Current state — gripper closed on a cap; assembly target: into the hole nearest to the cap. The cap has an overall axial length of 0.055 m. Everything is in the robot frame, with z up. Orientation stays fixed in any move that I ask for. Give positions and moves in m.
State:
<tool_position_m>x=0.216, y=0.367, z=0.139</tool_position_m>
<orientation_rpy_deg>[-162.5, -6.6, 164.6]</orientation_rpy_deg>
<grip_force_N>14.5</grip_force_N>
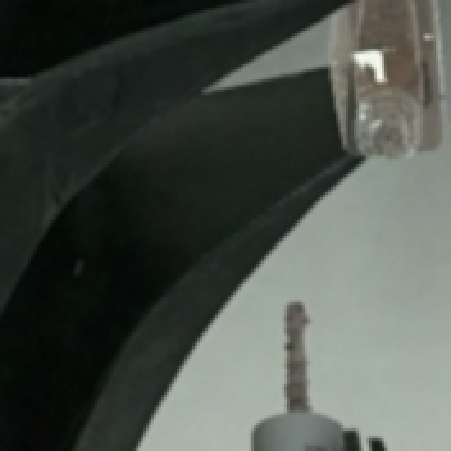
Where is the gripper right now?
x=0.216, y=0.367, z=0.139

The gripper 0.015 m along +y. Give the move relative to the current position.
x=0.000, y=0.015, z=0.000

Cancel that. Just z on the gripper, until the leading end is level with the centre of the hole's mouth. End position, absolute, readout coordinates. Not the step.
x=0.216, y=0.367, z=0.118
